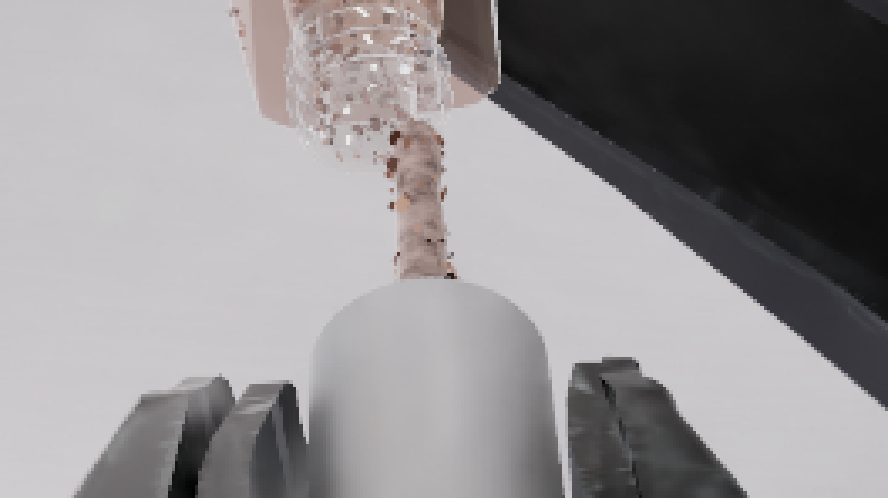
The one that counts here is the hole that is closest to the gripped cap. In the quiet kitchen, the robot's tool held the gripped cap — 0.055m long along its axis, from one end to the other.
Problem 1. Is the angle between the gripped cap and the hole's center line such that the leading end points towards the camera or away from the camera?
away
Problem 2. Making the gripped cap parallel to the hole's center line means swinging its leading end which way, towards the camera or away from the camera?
towards
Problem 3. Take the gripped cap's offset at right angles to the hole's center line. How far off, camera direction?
2.6 mm too close to the camera.
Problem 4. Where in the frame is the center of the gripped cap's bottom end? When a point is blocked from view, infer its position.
[413, 138]
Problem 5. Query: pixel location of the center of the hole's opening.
[371, 132]
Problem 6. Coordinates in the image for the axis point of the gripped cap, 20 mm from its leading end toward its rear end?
[424, 322]
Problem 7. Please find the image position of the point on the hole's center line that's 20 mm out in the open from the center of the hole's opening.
[384, 366]
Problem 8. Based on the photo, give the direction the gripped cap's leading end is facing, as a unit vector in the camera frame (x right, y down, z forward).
[-0.03, -0.52, 0.85]
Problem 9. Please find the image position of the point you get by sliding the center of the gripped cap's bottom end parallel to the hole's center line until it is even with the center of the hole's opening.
[411, 106]
